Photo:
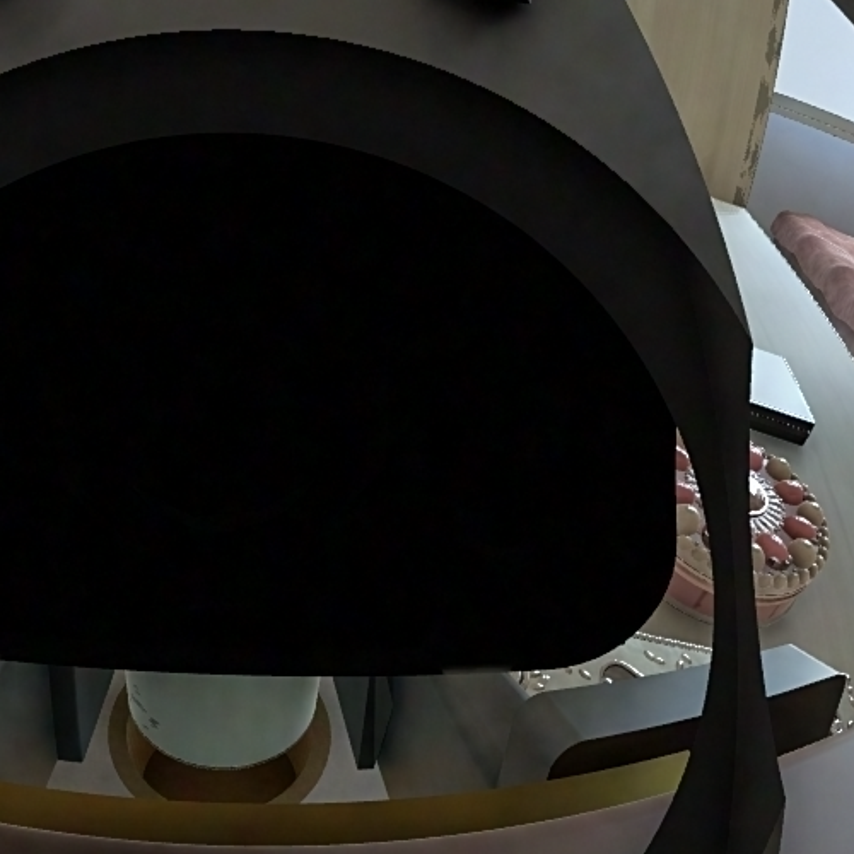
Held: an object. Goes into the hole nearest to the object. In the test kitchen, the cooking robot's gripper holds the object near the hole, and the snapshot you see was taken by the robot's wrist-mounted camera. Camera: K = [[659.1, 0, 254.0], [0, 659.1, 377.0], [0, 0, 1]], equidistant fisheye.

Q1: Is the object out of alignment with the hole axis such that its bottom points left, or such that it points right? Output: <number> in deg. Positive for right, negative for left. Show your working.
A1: Bottom at [222, 699]
10 mm back along its center line: [222, 661]
If it were straight, that would be at [222, 670]
The difference has a component of 0.6 px right
At about 6.09 px/mm, that's 0.6 / 6.09 = 0.1 mm
Its tail end leans asin(0.1 / 10) = 1° that way, so its bottom points left
Final answer: -1

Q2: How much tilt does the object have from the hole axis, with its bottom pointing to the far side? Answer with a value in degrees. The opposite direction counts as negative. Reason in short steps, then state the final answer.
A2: Bottom at [222, 699]
10 mm back along its center line: [222, 661]
If it were straight, that would be at [222, 670]
The difference has a component of 9.7 px to the far side
At about 4.99 px/mm, that's 9.7 / 4.99 = 1.9 mm
Its tail end leans asin(1.9 / 10) = 11° that way, so its bottom points to the near side
Final answer: -11

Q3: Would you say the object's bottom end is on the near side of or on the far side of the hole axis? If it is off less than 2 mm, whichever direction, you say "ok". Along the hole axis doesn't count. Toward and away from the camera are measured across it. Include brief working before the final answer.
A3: Bottom at [222, 699], hole at [219, 729]
Gap along the axis ≈ 5.8 mm
Pushed straight in, it lands at [222, 714]
Its miss has a component of 14.9 px to the far side
Scale that way ≈ 4.72 px/mm
Offset = 14.9 / 4.72 = 3.2 mm
Final answer: far side

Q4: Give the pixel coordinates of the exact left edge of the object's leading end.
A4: [129, 696]

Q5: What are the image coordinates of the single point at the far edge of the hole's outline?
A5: [219, 655]

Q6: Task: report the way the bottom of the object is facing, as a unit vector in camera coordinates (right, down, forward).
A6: [-0.04, 0.93, 0.36]
